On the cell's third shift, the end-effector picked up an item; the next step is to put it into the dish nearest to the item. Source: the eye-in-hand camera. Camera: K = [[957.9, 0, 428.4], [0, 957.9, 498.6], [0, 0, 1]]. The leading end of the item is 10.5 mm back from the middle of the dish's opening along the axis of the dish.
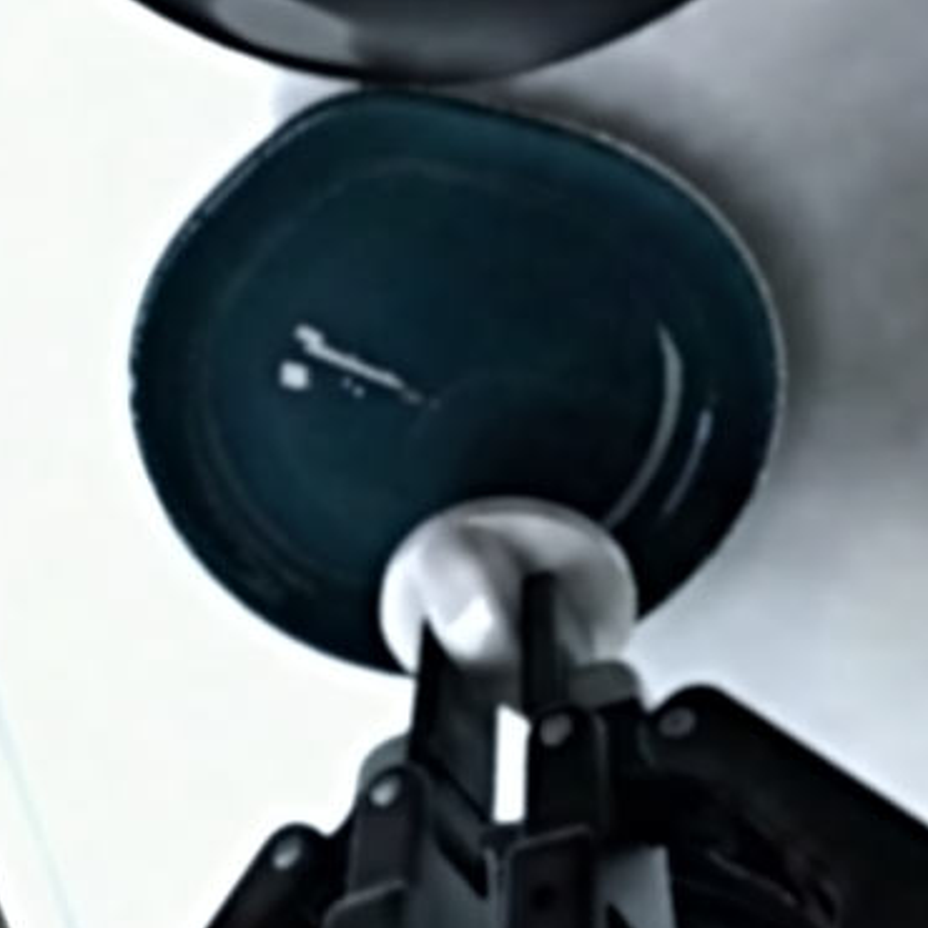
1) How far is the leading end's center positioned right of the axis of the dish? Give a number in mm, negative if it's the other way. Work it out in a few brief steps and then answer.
Leading end at (507, 600), dish at (447, 435)
Gap along the axis ≈ 10.5 mm
Pushed straight in, it lands at (506, 571)
Its miss has a component of 62.5 px right
Scale that way ≈ 4.85 px/mm
Offset = 62.5 / 4.85 = 12.9 mm
Answer: 12.9
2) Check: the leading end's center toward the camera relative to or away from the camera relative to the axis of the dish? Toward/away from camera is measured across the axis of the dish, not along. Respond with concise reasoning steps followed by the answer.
Leading end at (507, 600), dish at (447, 435)
Gap along the axis ≈ 10.5 mm
Pushed straight in, it lands at (506, 571)
Its miss has a component of 134.5 px away from the camera
Scale that way ≈ 4.19 px/mm
Offset = 134.5 / 4.19 = 32.1 mm
Answer: Away
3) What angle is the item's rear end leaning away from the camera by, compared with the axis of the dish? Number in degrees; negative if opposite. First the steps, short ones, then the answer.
If it were straight, the item would be seen about 36° from end-on
It's seen about 40° from end-on
Its rear end leans 40 - 36 = 4° away from the camera, so its leading end points toward the camera
Answer: 4
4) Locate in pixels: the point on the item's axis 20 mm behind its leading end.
(509, 669)
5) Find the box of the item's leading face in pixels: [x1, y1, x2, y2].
[385, 498, 631, 688]
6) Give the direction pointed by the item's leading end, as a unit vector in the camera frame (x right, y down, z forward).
[0.05, -0.56, 0.83]
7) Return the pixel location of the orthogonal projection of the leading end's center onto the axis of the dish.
(444, 460)
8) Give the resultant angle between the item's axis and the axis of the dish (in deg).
4°
